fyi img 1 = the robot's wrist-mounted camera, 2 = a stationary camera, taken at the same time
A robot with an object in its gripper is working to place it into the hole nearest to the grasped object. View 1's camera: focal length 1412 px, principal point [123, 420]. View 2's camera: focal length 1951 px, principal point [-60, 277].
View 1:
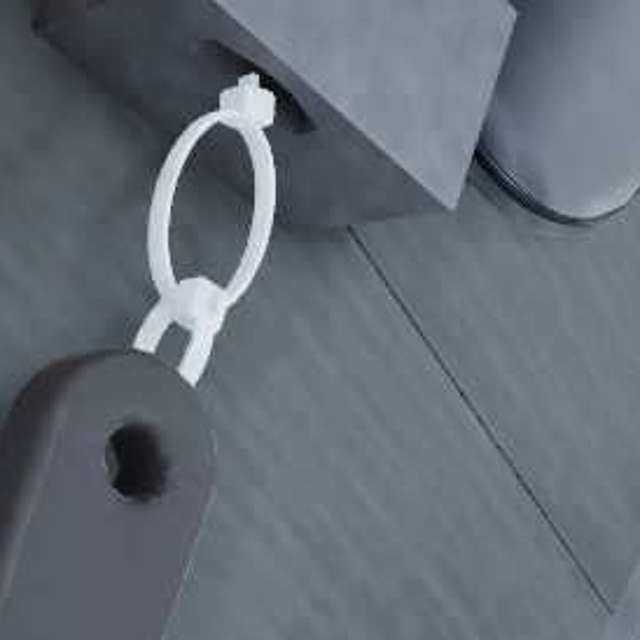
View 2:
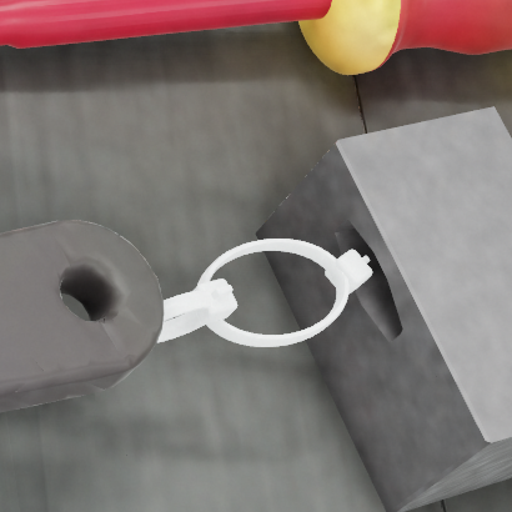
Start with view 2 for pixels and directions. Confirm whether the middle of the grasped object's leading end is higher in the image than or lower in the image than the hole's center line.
higher
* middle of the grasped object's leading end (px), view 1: [256, 81]
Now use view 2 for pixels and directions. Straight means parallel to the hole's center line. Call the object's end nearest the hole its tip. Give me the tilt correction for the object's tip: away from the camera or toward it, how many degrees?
Toward the camera, 2°
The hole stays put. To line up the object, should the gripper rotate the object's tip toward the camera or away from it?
Rotate the tip 2° toward the camera.
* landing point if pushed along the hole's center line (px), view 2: [369, 268]
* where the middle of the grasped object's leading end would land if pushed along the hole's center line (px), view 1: [256, 80]
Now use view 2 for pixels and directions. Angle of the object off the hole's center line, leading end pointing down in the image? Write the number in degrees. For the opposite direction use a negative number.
0
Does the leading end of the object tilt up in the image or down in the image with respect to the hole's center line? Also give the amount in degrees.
0 degrees
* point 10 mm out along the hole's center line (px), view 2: [309, 295]
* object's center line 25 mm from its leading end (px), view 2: [222, 303]
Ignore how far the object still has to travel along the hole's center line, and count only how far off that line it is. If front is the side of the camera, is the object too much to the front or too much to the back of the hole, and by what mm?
Too much to the front, 0.9 mm.
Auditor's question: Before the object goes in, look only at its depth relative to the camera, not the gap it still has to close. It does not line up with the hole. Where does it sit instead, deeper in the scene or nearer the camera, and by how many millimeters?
Nearer the camera, 0.9 mm
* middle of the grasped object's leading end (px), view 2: [368, 268]
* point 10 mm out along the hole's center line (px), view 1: [226, 166]
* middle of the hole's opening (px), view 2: [368, 280]
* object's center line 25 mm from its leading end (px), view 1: [189, 281]
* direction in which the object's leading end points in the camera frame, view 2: [0.88, -0.19, 0.44]
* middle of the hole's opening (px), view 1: [254, 89]
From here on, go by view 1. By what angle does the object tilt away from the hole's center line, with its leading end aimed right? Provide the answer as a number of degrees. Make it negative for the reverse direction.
-2
